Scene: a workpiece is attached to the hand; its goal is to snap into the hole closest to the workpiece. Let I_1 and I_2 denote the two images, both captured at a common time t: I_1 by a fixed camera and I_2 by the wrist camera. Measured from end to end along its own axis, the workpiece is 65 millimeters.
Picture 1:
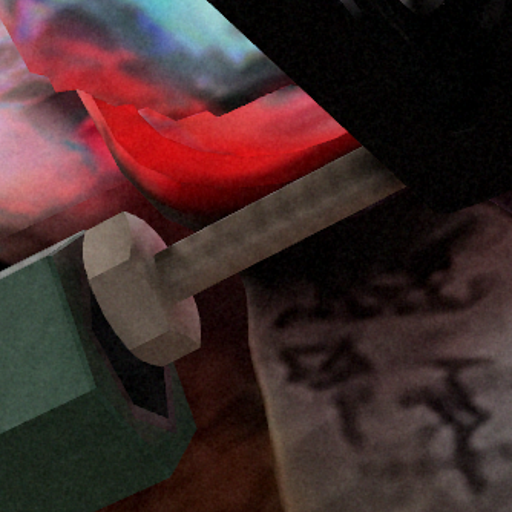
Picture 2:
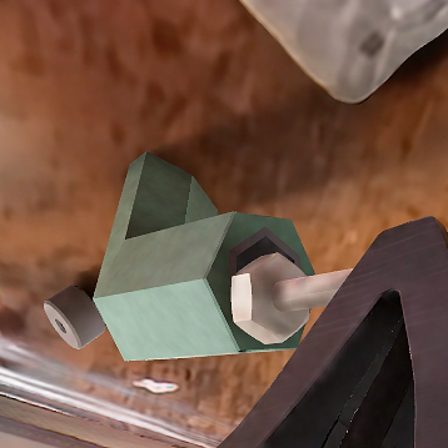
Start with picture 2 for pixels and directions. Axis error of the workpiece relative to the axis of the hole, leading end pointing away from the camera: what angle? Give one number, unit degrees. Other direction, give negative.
1.4

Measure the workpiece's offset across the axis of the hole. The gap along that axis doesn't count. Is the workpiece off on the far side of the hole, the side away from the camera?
No

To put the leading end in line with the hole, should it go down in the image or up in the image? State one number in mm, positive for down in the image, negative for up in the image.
-3.4

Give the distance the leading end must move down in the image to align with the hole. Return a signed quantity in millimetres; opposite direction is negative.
-3.4

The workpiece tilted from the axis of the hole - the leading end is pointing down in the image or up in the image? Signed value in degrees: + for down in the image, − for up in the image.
0.6

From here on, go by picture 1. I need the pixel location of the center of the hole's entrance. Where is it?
(129, 348)

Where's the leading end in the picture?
(118, 303)

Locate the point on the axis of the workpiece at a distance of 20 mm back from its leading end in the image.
(277, 221)

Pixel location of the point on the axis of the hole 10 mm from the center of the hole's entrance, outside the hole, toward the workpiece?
(207, 311)

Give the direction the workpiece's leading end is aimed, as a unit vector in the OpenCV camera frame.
[-0.89, 0.43, 0.18]

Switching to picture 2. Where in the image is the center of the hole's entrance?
(267, 281)

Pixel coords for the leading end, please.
(260, 300)

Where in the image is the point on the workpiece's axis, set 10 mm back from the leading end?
(296, 294)

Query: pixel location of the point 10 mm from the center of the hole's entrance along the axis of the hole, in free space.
(303, 275)

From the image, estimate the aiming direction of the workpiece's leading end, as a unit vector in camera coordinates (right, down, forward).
[-0.74, 0.19, 0.65]

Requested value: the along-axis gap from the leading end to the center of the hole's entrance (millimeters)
1.9

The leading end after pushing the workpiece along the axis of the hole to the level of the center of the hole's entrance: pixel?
(253, 300)

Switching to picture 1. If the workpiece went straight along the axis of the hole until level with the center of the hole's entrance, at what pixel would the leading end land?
(103, 310)

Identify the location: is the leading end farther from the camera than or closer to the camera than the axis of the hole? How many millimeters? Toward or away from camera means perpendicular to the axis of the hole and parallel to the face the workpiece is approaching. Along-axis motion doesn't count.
2.2 mm closer

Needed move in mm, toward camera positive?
-2.2 mm

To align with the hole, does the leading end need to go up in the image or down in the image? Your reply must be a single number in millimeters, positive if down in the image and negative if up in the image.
5.0

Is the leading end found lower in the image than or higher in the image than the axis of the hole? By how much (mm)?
5.0 mm higher

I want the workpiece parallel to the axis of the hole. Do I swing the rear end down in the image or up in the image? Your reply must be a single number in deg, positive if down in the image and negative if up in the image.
1.2
